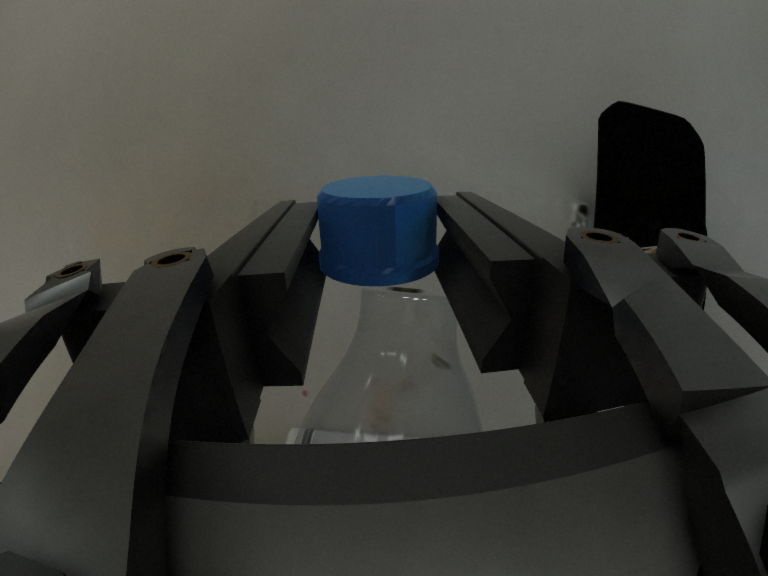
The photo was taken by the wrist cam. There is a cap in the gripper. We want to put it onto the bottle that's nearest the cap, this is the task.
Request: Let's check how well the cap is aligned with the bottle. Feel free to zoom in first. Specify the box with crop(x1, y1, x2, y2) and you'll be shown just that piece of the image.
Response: crop(250, 70, 530, 350)
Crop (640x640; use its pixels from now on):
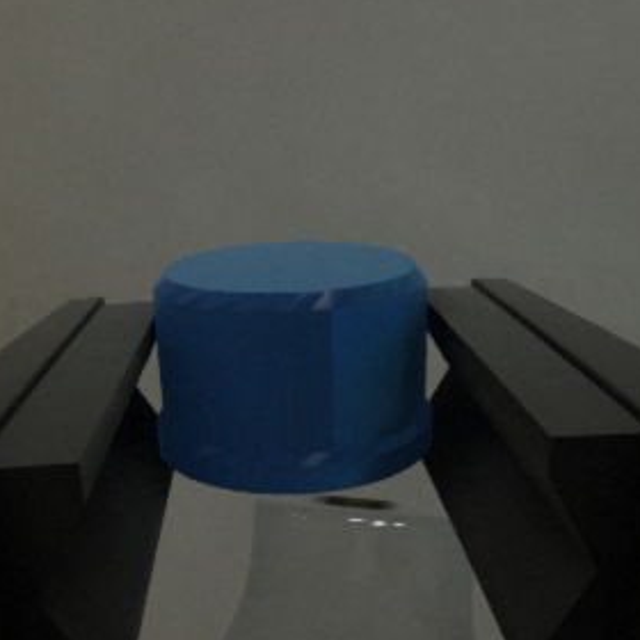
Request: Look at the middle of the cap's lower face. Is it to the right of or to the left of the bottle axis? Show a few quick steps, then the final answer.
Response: Bottom at (295, 434), bottle at (367, 508)
Gap along the axis ≈ 7.5 mm
Pushed straight on, it lands at (290, 495)
Its miss has a component of 78.0 px left
Scale that way ≈ 8.55 px/mm
Offset = 78.0 / 8.55 = 9.1 mm
Answer: left
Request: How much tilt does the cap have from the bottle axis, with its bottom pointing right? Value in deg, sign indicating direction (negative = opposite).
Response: 6
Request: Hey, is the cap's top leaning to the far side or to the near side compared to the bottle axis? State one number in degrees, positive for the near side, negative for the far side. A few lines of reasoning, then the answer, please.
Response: If it were straight, the cap would be seen about 89° from end-on
It's seen about 67° from end-on
Its top leans 89 - 67 = 22° to the near side, so its bottom points to the far side
Answer: 22
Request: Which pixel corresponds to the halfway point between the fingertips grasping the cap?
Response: (292, 375)
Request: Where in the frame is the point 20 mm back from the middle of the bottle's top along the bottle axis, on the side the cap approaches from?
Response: (383, 332)
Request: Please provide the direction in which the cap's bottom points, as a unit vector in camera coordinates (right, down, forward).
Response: [0.03, 0.89, 0.45]
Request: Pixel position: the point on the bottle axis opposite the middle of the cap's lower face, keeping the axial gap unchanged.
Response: (373, 442)
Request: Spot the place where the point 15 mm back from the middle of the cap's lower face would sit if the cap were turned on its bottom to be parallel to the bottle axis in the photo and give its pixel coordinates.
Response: (306, 310)
